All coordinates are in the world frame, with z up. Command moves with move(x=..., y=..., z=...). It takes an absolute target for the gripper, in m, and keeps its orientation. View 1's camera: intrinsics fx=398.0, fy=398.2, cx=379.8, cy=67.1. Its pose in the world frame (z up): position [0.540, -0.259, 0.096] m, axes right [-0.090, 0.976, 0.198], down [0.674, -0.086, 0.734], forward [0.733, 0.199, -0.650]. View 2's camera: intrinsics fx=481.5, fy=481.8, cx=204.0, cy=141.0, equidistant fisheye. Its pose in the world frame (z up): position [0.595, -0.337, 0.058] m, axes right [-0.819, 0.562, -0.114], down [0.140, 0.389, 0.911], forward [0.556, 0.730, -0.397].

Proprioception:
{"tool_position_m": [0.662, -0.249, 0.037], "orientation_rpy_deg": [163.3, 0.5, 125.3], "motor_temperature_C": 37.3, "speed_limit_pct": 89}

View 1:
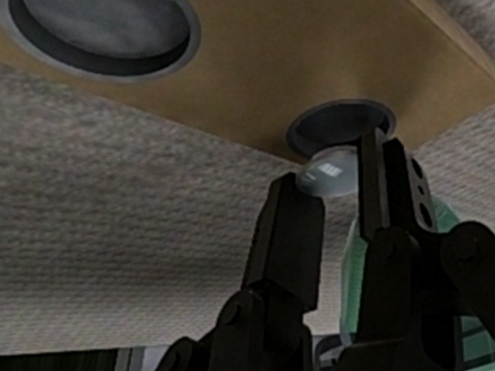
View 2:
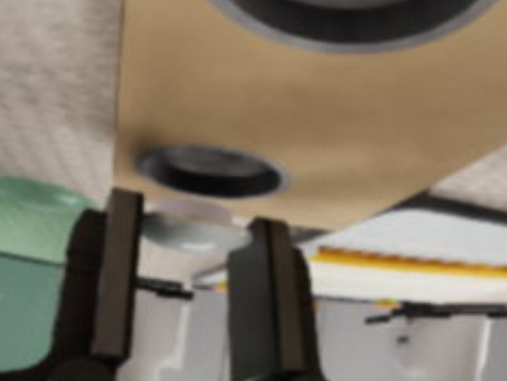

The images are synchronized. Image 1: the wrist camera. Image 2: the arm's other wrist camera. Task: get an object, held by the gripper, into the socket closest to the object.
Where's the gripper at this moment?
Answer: [0.662, -0.249, 0.037]
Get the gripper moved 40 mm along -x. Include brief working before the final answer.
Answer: Now at [0.662, -0.249, 0.037]
Move by [-0.040, 0.000, 0.000]
x: 0.662 - 0.040 = 0.622
y: -0.249 + 0.000 = -0.249
z: 0.037 + 0.000 = 0.037
So: move(x=0.622, y=-0.249, z=0.037)
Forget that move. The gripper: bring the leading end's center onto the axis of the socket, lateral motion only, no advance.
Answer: move(x=0.660, y=-0.246, z=0.037)
